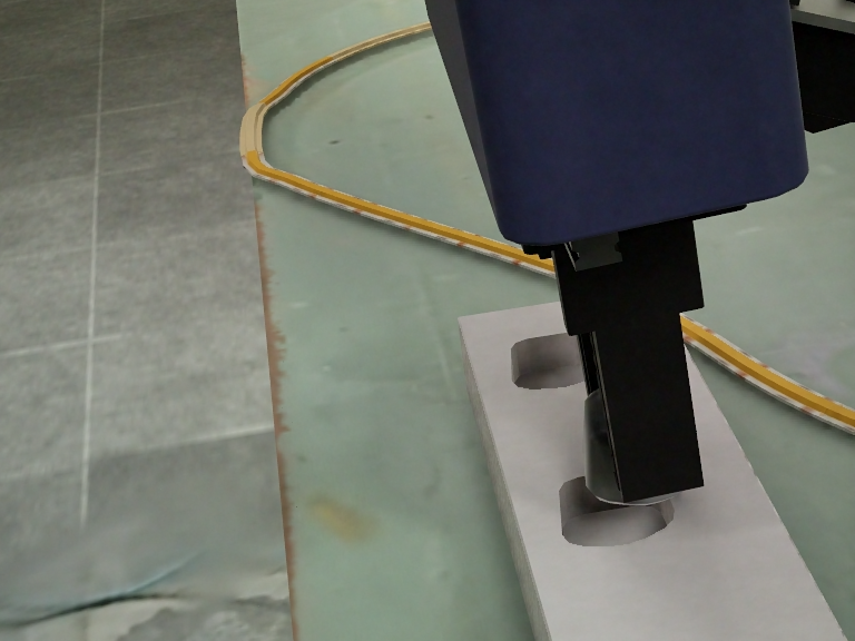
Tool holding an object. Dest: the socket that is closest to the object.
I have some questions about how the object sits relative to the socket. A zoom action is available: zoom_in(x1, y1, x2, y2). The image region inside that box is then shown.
zoom_in(520, 390, 750, 620)
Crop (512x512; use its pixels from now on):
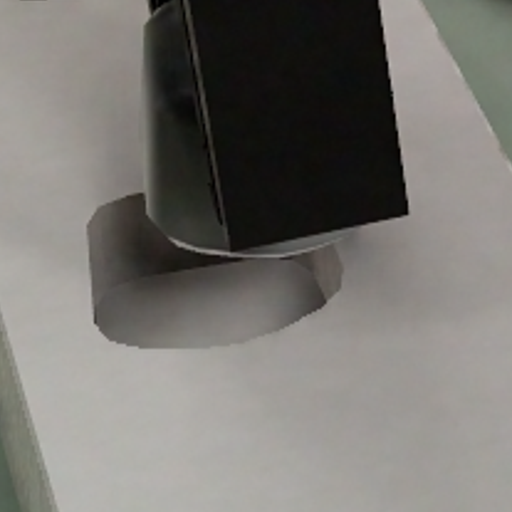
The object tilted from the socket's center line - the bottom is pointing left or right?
left
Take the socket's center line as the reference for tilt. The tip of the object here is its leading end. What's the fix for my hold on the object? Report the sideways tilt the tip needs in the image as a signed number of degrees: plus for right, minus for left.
8.0°
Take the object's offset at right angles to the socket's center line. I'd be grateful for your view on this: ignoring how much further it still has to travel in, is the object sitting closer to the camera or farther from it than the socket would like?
farther
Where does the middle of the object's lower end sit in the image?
(251, 195)
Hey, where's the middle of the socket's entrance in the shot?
(206, 262)
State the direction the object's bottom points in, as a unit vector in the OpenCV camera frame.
[-0.02, 0.92, 0.40]
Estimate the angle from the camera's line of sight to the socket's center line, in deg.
58.9 degrees
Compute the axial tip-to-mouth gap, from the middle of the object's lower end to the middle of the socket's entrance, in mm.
4.6 mm
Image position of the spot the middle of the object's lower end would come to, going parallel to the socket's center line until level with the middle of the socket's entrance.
(254, 239)
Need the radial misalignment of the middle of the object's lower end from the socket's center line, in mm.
5.7 mm
